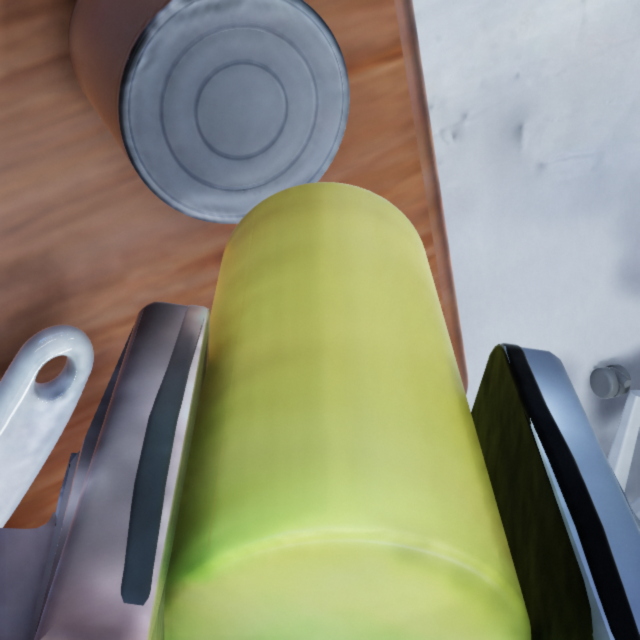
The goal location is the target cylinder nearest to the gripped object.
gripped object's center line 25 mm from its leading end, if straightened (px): (411, 367)
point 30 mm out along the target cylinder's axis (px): (307, 164)
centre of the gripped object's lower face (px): (324, 276)
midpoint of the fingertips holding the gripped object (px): (332, 413)
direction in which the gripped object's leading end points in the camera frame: [-0.01, -0.54, 0.84]
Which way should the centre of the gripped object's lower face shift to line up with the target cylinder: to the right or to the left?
right
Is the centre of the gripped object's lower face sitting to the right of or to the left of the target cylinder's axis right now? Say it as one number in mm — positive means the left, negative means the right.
2.0
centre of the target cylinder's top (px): (242, 111)
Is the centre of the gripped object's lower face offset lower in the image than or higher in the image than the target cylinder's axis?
lower
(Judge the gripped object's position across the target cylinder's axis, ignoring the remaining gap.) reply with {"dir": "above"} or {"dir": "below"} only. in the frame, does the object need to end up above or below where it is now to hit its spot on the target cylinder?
{"dir": "above"}
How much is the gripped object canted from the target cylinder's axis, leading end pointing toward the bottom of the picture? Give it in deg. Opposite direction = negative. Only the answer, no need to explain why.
-1
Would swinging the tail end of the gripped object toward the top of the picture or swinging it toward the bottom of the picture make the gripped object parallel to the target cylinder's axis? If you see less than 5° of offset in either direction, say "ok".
ok
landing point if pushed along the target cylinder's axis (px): (235, 183)
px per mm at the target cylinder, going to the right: 5.4
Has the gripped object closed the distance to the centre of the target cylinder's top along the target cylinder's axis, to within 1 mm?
no
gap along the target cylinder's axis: 40.7 mm
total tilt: 23°
